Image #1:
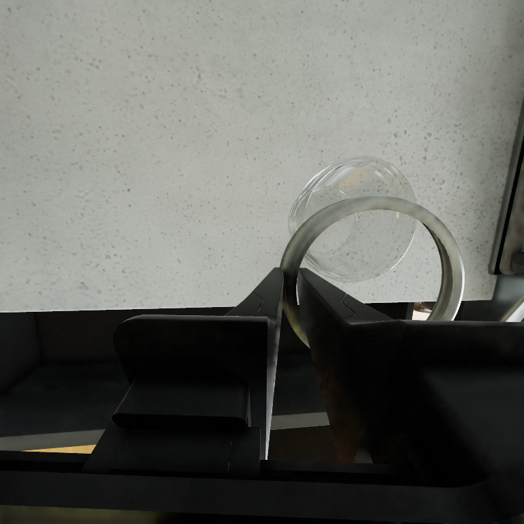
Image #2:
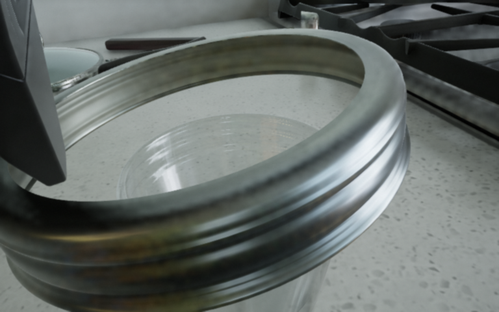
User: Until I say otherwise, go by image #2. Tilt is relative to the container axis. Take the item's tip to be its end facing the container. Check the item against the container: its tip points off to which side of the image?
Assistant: Right
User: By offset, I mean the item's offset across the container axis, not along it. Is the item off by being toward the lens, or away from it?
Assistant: Toward the lens, 34 mm.
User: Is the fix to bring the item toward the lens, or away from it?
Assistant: Away from the lens, 34 mm.
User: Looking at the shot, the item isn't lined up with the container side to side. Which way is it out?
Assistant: Left
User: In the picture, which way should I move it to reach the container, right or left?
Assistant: right
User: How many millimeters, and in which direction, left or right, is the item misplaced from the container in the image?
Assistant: 7 mm, left
